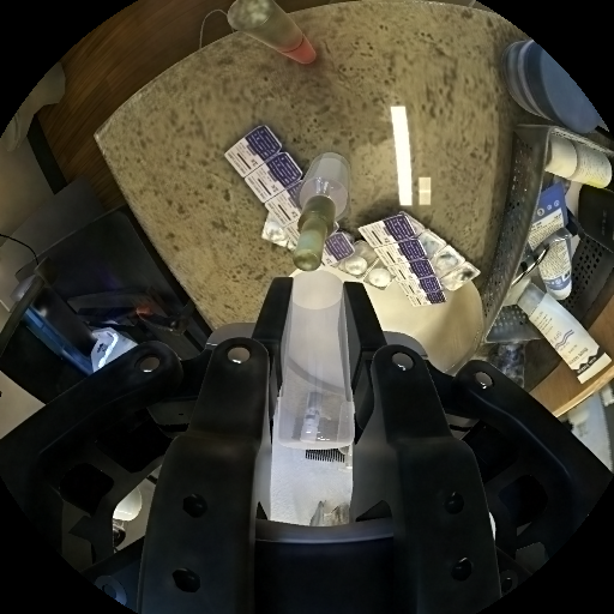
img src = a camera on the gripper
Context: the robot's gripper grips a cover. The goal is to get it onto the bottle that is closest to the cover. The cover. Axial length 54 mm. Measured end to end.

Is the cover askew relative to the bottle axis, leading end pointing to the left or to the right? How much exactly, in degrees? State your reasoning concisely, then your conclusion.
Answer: Leading end at (315, 291)
50 mm back along its center line: (315, 430)
If it were straight, that would be at (287, 427)
The difference has a component of 27.2 px to the right
At about 3.83 px/mm, that's 27.2 / 3.83 = 7.1 mm
Its rear end leans asin(7.1 / 50) = 8° that way, so its leading end points to the left
Answer: 8 degrees left

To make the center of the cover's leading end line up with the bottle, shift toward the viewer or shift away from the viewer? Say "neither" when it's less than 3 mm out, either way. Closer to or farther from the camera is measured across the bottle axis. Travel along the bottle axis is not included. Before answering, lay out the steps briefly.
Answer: Leading end at (315, 291), bottle at (306, 261)
Gap along the axis ≈ 14.0 mm
Pushed straight on, it lands at (320, 267)
Its miss has a component of 2.0 px away from the viewer
Scale that way ≈ 1.86 px/mm
Offset = 2.0 / 1.86 = 1.1 mm
Answer: neither

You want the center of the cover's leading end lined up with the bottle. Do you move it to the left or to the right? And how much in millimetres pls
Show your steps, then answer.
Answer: Leading end at (315, 291), bottle at (306, 261)
Gap along the axis ≈ 14.0 mm
Pushed straight on, it lands at (320, 267)
Its miss has a component of 14.6 px to the right
Scale that way ≈ 2.43 px/mm
Offset = 14.6 / 2.43 = 6.0 mm
Answer: 6.0 mm left
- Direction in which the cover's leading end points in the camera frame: [0.02, -0.76, 0.65]
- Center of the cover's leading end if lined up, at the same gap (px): (300, 285)
